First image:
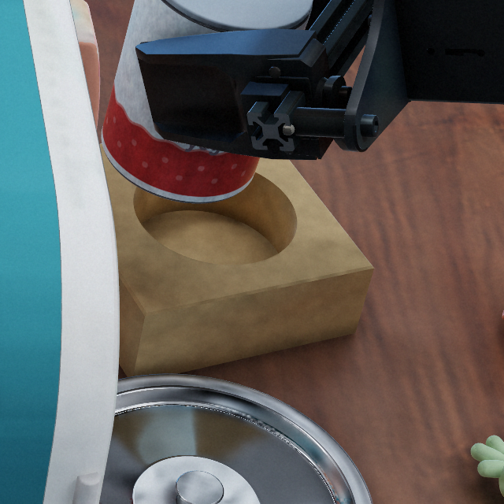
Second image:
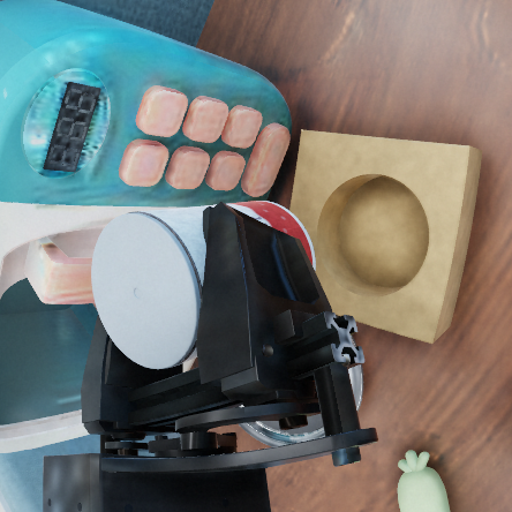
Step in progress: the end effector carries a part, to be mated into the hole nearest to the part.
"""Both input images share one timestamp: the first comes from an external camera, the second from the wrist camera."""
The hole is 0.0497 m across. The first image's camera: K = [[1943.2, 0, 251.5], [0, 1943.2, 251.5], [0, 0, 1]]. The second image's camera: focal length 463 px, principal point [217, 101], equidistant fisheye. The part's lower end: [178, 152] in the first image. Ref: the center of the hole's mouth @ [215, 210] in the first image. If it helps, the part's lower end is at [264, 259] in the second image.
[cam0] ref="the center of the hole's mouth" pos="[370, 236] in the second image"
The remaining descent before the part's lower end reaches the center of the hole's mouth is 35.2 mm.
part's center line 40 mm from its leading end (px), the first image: [212, 37]
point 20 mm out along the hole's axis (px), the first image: [227, 157]
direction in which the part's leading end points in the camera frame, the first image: [-0.25, 0.73, 0.64]
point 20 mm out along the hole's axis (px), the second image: [347, 240]
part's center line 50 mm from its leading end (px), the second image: [163, 286]
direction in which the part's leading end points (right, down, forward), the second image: [0.65, 0.10, 0.75]
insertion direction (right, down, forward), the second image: [0.68, 0.16, 0.71]
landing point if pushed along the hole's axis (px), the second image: [314, 250]
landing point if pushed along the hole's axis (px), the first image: [159, 248]

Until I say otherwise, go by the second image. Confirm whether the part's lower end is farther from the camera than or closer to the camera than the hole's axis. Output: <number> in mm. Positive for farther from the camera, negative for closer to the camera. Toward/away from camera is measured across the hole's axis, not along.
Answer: 27.0

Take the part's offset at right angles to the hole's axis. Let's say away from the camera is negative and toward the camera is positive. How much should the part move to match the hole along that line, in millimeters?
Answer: +27.0 mm

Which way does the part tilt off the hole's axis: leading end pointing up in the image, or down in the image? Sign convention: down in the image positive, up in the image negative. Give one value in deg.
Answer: -4

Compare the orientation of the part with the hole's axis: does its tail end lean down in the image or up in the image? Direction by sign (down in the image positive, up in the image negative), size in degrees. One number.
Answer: 4

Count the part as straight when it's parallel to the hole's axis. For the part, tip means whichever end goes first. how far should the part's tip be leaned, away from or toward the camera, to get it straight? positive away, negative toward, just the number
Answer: -2°

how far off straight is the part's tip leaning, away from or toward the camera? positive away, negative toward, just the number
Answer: +2°
